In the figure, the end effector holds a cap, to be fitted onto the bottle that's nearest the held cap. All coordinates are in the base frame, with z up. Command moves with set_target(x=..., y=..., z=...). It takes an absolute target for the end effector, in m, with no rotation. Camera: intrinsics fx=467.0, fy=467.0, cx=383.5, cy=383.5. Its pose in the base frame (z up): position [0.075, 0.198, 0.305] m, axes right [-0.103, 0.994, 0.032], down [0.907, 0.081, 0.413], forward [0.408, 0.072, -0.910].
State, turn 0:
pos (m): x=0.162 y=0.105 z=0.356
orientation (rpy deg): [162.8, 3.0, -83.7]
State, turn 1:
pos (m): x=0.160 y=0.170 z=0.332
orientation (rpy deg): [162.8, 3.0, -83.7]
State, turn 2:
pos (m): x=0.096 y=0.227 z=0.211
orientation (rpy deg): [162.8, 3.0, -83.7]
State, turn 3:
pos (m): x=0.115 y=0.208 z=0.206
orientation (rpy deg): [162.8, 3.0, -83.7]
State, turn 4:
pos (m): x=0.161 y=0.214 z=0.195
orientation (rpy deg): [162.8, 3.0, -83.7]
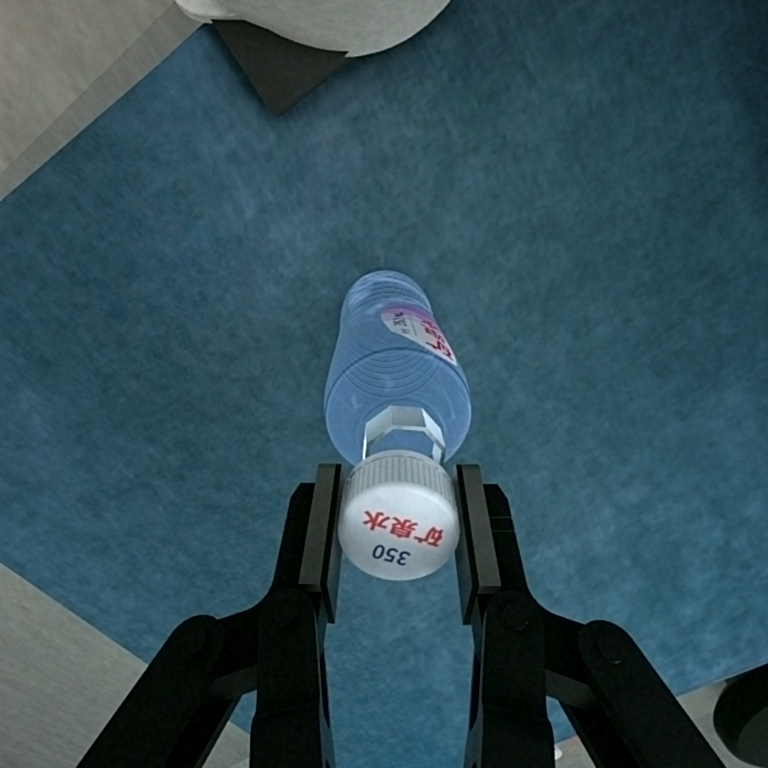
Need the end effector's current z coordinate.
0.195

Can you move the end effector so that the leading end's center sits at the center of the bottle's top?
set_target(x=0.157, y=0.216, z=0.181)

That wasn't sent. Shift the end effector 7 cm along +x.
set_target(x=0.231, y=0.214, z=0.195)
